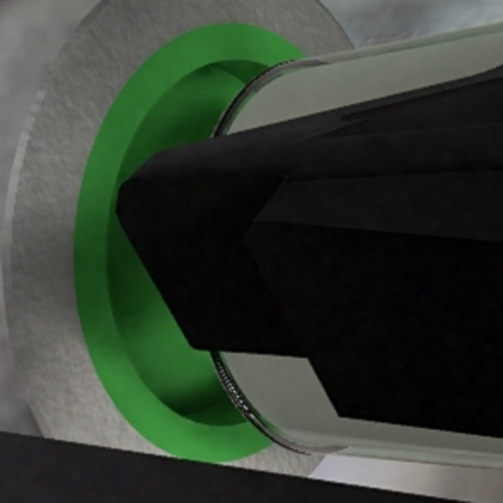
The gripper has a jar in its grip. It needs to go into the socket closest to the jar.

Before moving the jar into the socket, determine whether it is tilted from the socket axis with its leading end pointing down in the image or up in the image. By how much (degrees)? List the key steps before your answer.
Leading end at x=324, y=254
10 mm back along its center line: x=370, y=252
If it were straight, that would be at x=370, y=257
The difference has a component of 5.7 px up in the image
At about 5.72 px/mm, that's 5.7 / 5.72 = 1.0 mm
Its tail end leans asin(1.0 / 10) = 6° that way, so its leading end points down in the image
Final answer: Down, 6°
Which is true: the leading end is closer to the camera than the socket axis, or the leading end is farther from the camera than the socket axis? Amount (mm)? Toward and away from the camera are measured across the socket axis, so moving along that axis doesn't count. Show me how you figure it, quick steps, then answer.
Leading end at x=324, y=254, socket at x=245, y=242
Gap along the axis ≈ 23.1 mm
Pushed straight in, it lands at x=229, y=247
Its miss has a component of 15.7 px closer to the camera
Scale that way ≈ 3.4 px/mm
Offset = 15.7 / 3.4 = 4.6 mm
Final answer: Closer, 4.6 mm
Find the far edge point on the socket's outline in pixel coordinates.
x=350, y=250
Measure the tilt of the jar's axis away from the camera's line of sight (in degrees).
54°
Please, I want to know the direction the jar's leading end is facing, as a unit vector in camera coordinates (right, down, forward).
[-0.81, 0.07, 0.58]
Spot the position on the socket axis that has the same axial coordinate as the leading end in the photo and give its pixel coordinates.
x=339, y=248
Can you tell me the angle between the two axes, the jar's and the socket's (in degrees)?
6°
